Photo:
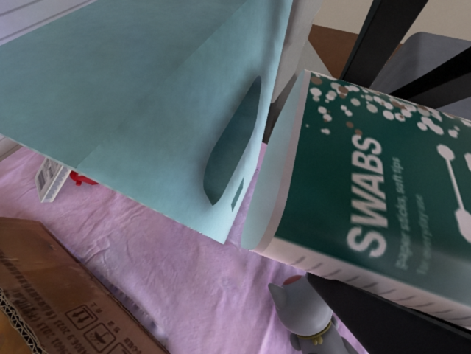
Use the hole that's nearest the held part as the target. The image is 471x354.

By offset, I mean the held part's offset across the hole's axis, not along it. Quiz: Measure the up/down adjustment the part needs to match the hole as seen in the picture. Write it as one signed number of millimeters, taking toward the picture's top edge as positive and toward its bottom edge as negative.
+3 mm

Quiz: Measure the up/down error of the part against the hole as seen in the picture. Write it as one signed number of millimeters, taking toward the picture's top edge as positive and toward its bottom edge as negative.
-3 mm

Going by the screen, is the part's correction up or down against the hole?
The correction is up on the screen.

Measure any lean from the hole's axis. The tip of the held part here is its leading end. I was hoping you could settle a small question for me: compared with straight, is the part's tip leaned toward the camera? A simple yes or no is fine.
Yes

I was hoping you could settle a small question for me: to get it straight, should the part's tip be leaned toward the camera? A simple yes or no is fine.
No

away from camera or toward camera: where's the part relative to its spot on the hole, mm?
toward camera, 18 mm

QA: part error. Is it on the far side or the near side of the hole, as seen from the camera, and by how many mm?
Near side, 18 mm

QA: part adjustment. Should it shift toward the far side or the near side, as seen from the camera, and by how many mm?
Far side, 18 mm
